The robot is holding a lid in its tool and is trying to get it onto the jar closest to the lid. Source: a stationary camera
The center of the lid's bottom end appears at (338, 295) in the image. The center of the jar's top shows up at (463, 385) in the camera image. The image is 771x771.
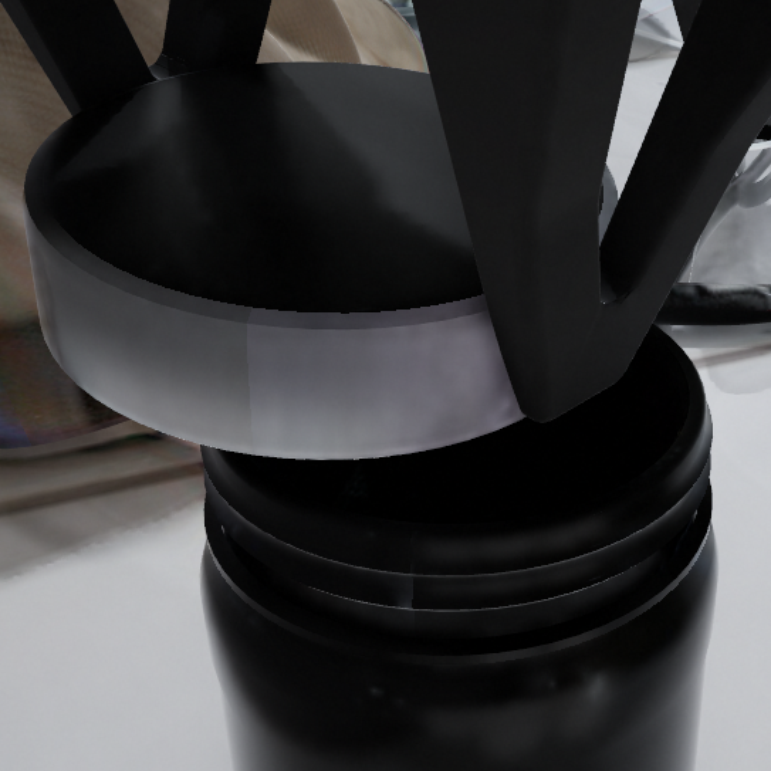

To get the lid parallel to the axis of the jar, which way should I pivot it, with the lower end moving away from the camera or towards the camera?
towards
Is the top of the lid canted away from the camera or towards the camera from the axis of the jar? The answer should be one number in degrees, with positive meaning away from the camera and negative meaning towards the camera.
-3
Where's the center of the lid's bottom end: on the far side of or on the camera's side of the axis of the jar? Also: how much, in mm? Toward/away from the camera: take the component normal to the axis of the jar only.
far side, 11.1 mm
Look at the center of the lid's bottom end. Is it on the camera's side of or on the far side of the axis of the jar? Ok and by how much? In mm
far side, 11.1 mm
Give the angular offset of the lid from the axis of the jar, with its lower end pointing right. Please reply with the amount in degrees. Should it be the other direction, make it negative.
-3
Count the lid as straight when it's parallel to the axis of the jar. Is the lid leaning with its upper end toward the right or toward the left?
Its upper end is leaning toward the right.
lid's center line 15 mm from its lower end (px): (336, 183)
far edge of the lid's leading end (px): (340, 169)
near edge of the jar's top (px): (480, 538)
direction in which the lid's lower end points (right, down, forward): [-0.14, 0.81, 0.57]
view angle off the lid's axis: 58 deg
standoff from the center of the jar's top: 6.6 mm
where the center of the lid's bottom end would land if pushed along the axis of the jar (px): (341, 342)
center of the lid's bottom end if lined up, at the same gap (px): (462, 337)
